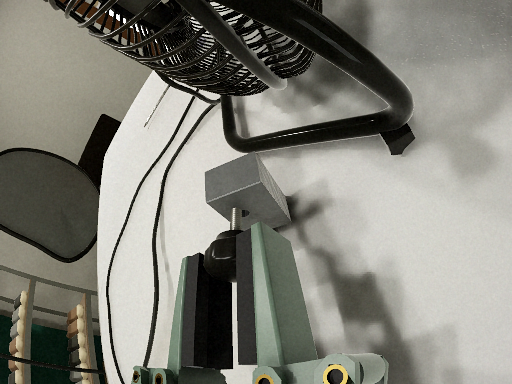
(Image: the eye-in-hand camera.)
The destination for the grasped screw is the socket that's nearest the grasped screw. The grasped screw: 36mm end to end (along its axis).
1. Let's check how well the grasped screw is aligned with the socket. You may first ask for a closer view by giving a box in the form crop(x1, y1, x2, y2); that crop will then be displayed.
crop(190, 180, 290, 280)
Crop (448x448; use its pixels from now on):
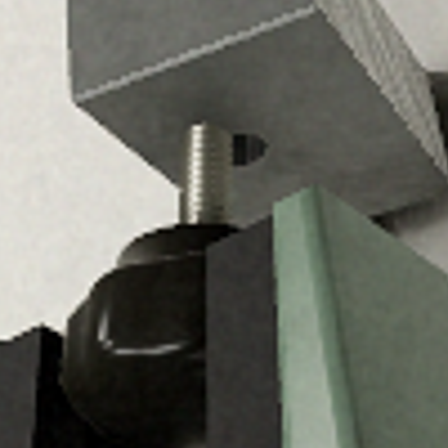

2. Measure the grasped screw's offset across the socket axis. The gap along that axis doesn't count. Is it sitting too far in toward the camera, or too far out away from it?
Too far in toward the camera

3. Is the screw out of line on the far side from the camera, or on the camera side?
On the camera side, 6 mm.

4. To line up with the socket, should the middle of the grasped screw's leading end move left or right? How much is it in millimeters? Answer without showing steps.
3 mm right

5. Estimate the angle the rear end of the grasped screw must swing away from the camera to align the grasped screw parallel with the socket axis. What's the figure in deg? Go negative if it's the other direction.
+8

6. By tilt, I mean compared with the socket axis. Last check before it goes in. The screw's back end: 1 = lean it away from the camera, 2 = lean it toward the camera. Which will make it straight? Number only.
1

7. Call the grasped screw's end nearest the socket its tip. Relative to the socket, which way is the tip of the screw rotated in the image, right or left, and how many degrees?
Right, 6 degrees

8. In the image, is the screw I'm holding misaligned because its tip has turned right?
Yes
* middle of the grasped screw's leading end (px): (206, 140)
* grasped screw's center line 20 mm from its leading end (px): (203, 294)
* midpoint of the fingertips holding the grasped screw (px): (196, 341)
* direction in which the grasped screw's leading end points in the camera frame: [-0.03, -0.73, 0.68]
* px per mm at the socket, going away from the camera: 4.3
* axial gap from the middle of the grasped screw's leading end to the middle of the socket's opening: 2 mm
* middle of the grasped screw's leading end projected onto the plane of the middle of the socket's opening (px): (204, 127)
